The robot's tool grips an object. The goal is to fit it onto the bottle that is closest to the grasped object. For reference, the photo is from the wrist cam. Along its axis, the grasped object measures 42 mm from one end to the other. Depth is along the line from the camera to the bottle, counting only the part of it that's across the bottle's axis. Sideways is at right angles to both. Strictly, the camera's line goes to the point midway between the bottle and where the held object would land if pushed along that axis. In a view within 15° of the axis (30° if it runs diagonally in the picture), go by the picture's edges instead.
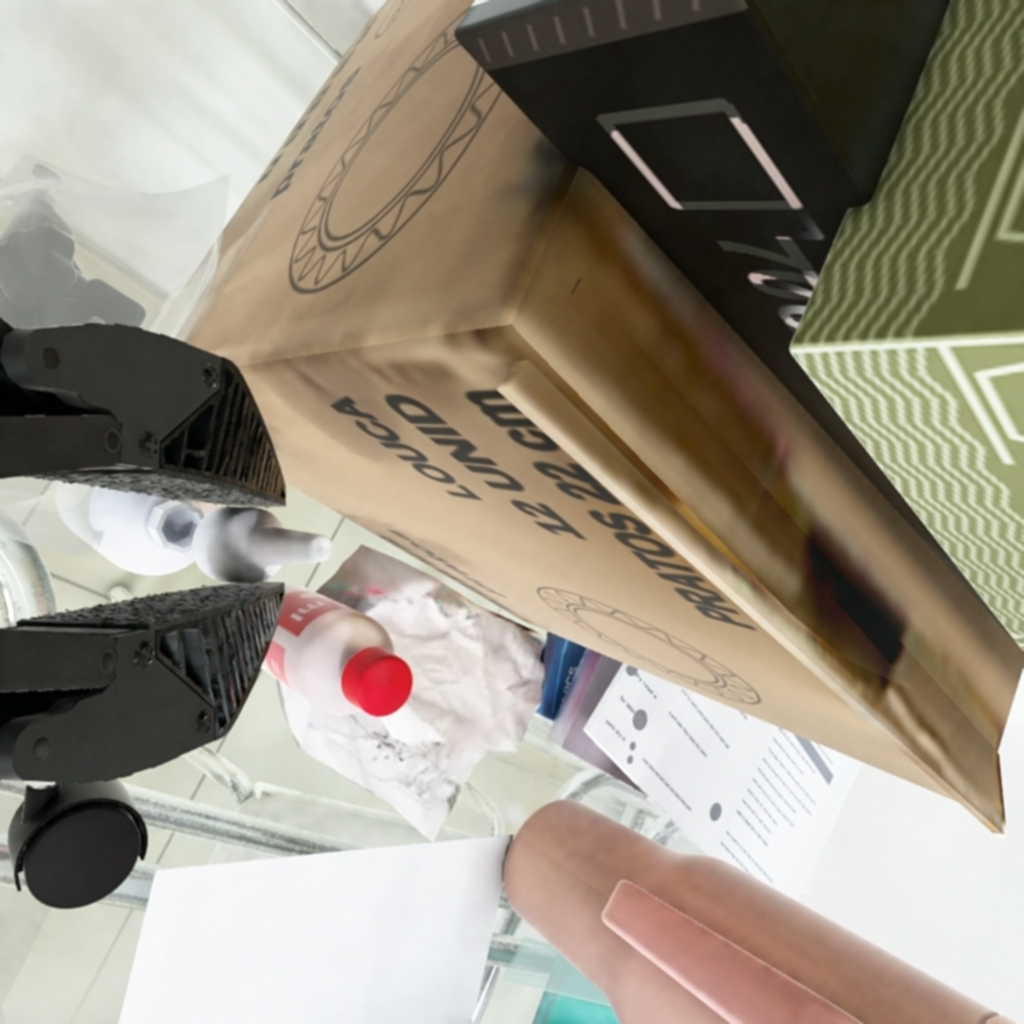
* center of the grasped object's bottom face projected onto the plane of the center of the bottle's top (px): [191, 529]
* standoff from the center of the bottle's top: 33.9 mm

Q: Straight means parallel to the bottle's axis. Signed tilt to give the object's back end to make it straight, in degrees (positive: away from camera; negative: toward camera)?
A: -7°

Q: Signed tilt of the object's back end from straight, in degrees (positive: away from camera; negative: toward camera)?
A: +7°

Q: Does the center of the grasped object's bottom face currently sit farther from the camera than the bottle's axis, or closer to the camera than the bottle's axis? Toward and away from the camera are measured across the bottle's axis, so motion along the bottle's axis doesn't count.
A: farther

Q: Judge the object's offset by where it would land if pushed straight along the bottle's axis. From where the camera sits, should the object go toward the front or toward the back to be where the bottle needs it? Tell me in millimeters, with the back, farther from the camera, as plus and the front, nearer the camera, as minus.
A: -2.1 mm
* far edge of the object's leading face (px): [258, 558]
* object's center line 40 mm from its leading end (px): [317, 547]
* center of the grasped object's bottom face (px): [227, 544]
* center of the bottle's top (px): [183, 528]
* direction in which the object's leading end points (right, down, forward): [-0.75, 0.01, 0.66]
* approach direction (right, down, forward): [-0.61, -0.10, 0.79]
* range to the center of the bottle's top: 23.9 cm
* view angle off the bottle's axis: 16°
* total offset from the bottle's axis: 2.2 mm
